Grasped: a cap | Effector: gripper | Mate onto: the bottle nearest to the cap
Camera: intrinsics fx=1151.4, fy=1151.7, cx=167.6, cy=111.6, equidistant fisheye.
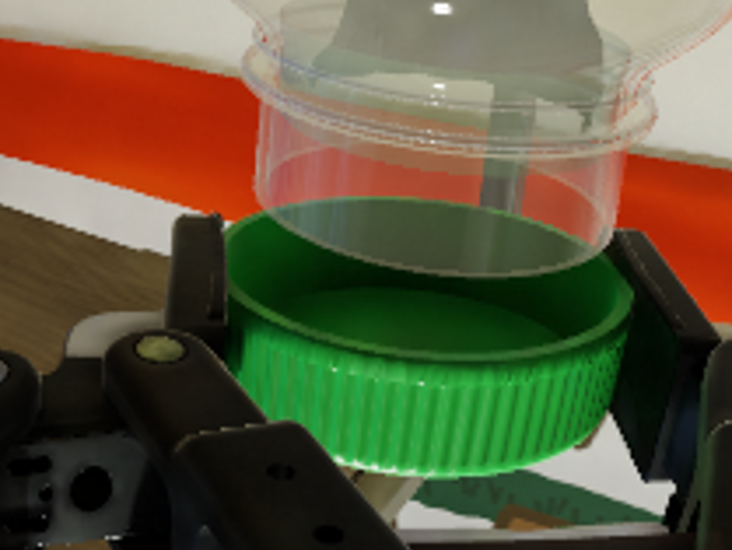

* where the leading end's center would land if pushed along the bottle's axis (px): (429, 210)
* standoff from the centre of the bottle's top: 8.1 mm
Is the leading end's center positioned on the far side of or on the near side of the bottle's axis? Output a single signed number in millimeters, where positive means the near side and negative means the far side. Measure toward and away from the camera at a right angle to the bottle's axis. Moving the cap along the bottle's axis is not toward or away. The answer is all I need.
3.7
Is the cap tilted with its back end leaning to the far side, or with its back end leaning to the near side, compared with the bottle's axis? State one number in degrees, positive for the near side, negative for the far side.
3
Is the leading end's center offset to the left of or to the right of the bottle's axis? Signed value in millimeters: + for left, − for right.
0.5
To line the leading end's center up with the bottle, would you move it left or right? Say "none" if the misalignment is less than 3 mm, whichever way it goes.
none
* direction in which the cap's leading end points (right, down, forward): [0.03, -0.97, -0.25]
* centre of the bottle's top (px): (434, 200)
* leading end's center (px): (422, 264)
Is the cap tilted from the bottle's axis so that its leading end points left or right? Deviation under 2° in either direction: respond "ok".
ok
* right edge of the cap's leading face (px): (634, 286)
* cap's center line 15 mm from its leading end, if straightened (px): (408, 359)
